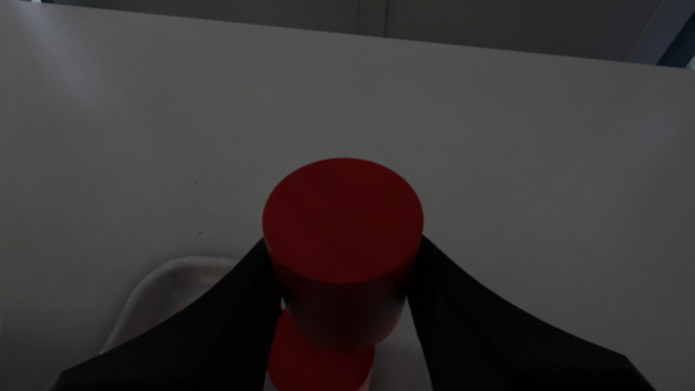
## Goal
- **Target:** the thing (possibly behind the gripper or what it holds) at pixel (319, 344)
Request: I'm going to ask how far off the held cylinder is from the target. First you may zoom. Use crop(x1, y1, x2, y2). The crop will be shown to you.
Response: crop(170, 121, 440, 391)
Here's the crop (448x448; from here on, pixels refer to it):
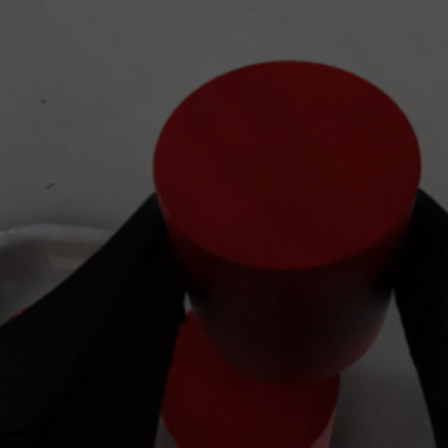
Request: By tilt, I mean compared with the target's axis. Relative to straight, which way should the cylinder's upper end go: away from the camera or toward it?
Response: Its upper end should go toward the camera.
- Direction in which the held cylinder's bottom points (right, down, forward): [0.01, 0.67, 0.74]
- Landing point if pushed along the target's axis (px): (291, 322)
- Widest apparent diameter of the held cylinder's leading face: 197 px
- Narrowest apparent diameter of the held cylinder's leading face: 182 px
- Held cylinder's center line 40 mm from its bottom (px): (287, 180)
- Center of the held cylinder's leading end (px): (290, 284)
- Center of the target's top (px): (248, 370)
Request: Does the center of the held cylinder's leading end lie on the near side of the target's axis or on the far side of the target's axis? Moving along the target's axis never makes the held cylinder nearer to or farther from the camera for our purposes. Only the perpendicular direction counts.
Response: Far side
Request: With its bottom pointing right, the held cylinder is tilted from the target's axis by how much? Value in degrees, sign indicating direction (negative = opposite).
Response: 0
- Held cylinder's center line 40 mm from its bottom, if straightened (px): (288, 185)
